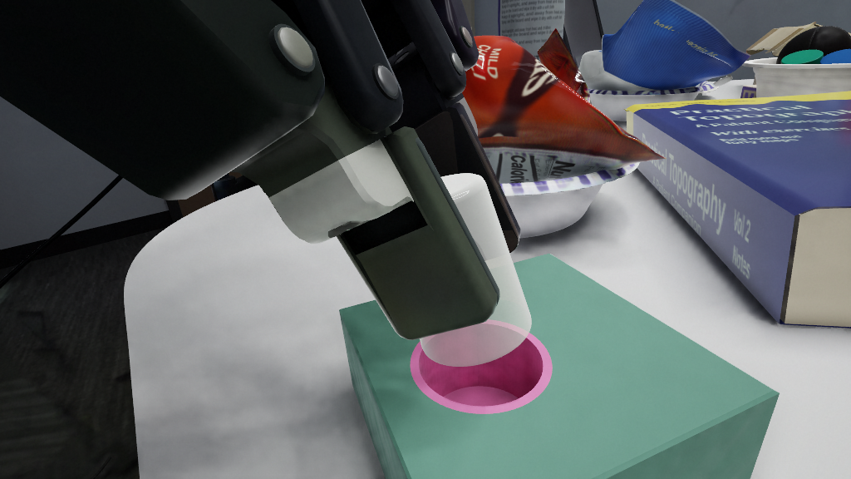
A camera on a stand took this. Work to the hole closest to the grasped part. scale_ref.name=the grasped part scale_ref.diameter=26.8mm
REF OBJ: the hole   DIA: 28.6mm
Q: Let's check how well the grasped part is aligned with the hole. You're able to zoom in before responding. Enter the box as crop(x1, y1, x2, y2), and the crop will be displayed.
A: crop(340, 240, 560, 460)
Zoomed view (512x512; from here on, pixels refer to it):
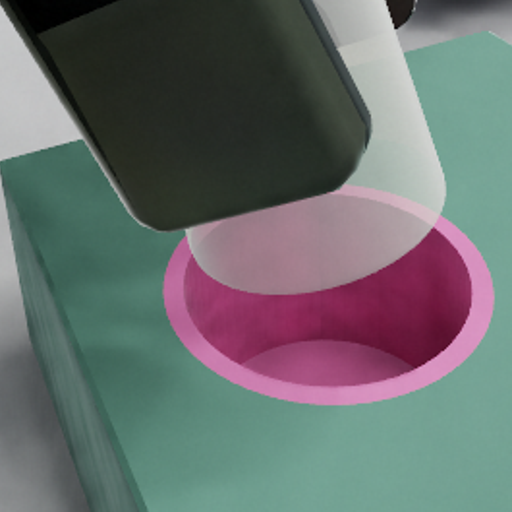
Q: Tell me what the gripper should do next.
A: Swing the grasped part's upper end 12.9° right and 2.5° to the near side, pivoting on its bottom. Move the grasped part 0.8 mm right and 4.3 mm to the near side. Then push it straight in.
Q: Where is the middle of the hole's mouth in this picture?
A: (324, 277)
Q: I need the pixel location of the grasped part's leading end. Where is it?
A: (314, 208)
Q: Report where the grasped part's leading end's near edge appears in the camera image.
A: (315, 292)
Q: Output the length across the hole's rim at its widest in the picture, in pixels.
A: 289 px
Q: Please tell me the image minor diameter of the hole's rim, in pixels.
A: 192 px
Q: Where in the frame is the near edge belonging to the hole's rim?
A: (328, 387)
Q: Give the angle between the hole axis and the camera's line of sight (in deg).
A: 50.2°
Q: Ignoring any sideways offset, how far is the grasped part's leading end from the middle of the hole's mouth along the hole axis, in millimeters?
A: 5.3 mm
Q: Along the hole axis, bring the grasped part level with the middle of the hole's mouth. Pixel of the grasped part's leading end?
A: (316, 250)
